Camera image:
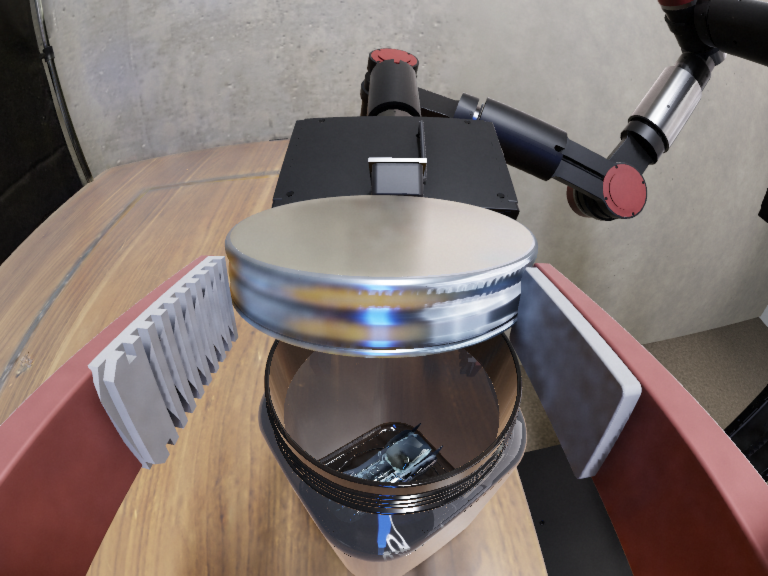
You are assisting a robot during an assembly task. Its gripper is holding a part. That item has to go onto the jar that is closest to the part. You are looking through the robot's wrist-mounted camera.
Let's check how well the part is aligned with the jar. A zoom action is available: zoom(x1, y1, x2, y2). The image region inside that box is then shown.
zoom(260, 110, 710, 560)
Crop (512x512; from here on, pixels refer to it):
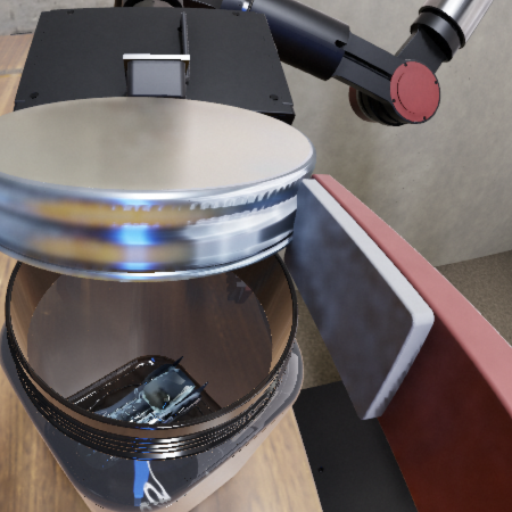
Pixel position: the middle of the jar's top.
(152, 286)
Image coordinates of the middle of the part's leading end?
(140, 187)
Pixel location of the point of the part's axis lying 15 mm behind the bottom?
(140, 128)
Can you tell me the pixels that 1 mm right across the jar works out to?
3.9
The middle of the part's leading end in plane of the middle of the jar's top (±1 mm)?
No
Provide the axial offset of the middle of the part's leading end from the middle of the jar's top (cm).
2.04 cm
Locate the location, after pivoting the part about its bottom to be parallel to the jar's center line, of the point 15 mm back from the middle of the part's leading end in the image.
(140, 134)
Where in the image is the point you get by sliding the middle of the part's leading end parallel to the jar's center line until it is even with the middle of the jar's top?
(139, 245)
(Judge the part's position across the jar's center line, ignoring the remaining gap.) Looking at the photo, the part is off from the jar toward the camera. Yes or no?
No
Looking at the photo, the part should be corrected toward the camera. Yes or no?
Yes
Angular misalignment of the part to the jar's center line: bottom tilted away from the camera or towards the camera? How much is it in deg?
Towards, 14.7°
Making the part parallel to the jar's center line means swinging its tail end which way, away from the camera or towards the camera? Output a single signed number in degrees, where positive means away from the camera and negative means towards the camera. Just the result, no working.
-14.7
